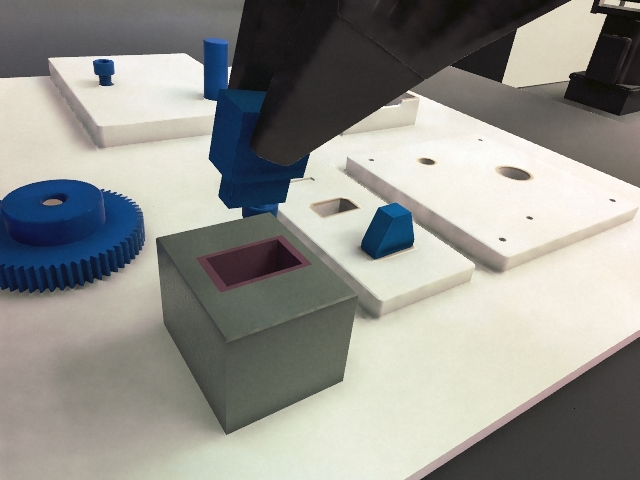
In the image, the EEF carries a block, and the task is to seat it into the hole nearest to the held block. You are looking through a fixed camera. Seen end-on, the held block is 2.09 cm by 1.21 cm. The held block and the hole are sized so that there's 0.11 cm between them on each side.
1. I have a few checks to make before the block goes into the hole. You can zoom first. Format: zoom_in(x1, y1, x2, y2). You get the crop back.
zoom_in(160, 140, 370, 350)
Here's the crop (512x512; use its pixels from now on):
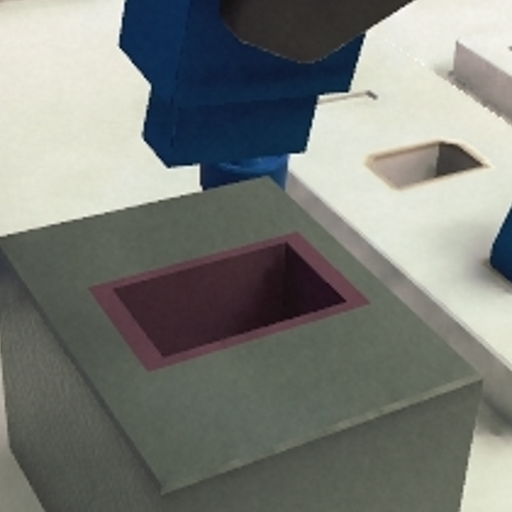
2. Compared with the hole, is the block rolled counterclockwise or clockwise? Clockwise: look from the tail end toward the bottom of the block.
counterclockwise
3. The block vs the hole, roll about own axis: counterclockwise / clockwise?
counterclockwise
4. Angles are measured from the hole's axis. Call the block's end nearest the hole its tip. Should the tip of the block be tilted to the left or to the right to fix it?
The tip should be tilted to the right.
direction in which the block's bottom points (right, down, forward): [-0.27, 0.80, 0.54]
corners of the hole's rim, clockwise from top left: [109, 288], [286, 242], [348, 302], [163, 357]
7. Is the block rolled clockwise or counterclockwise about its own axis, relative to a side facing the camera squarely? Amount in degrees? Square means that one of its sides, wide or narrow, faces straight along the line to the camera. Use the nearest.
counterclockwise, 35°
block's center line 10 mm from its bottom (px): [240, 55]
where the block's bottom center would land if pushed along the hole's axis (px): [216, 300]
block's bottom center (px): [220, 140]
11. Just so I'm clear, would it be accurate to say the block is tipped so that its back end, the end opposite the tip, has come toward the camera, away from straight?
Yes
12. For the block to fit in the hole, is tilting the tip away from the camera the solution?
No
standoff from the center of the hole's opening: 20.6 mm
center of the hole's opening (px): [229, 295]
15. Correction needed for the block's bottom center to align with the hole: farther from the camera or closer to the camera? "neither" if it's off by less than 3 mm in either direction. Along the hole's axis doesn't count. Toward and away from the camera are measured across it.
neither
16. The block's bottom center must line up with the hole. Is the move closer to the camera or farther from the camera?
farther
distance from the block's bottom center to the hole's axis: 1.9 mm
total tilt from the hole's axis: 10°
